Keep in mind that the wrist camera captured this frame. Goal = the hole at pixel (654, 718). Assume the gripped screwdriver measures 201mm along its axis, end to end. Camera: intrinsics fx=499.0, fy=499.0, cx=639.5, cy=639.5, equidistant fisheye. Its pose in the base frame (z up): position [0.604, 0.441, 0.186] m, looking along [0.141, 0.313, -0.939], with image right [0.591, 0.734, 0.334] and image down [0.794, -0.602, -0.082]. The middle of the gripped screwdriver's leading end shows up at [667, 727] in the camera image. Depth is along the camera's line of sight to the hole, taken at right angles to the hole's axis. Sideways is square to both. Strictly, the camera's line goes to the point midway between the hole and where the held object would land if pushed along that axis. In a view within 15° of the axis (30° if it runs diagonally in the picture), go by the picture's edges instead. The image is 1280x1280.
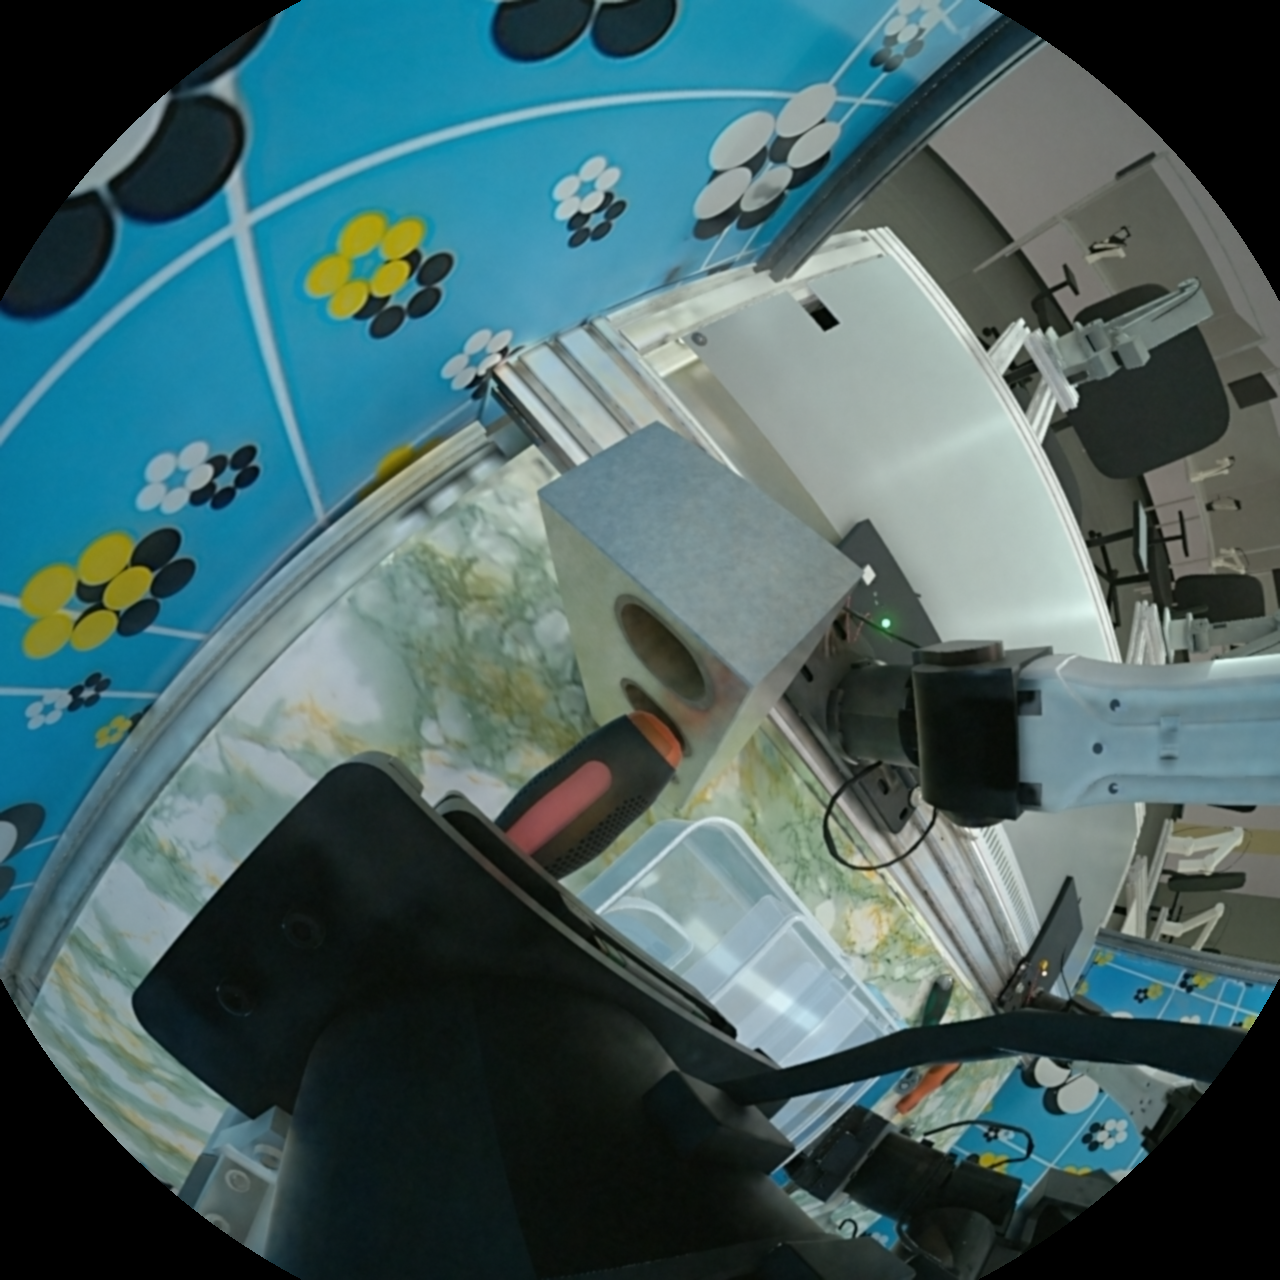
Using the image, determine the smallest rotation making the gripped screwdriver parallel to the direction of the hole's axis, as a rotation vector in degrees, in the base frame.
[-12, 0, -4]
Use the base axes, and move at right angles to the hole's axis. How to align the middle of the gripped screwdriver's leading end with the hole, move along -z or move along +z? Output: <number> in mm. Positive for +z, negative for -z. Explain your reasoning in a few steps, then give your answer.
Move toward the bottom of the picture ≈ -4.8 mm, along [0.95, 0.00, 0.30]
Move to the far side ≈ 18.5 mm, along [0.30, 0.00, -0.95]
z: -4.8 × 0.3 + 18.5 × -0.95 = -19.0 mm
Final answer: -19.0
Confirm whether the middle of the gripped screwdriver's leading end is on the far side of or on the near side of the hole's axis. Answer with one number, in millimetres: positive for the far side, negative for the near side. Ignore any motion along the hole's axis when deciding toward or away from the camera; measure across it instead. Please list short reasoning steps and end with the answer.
Leading end at [667, 727], hole at [654, 718]
Gap along the axis ≈ 3.5 mm
Pushed straight in, it lands at [676, 719]
Its miss has a component of 14.8 px to the near side
Scale that way ≈ 0.8 px/mm
Offset = 14.8 / 0.8 = 18.5 mm
Final answer: -18.5
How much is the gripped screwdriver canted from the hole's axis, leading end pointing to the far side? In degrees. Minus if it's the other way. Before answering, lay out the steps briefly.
If it were straight, the gripped screwdriver would be seen about 76° from end-on
It's seen about 88° from end-on
Its tail end leans 88 - 76 = 12° to the far side, so its leading end points to the near side
Final answer: -12
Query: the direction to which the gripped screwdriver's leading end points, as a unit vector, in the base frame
[-0.07, 0.98, 0.20]
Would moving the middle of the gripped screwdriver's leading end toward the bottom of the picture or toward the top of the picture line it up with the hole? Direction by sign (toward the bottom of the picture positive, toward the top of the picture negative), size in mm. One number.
-4.8
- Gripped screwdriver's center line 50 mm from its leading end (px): [541, 836]
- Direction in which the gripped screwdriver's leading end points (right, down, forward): [0.75, -0.66, 0.11]
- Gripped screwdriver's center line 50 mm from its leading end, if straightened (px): [536, 841]
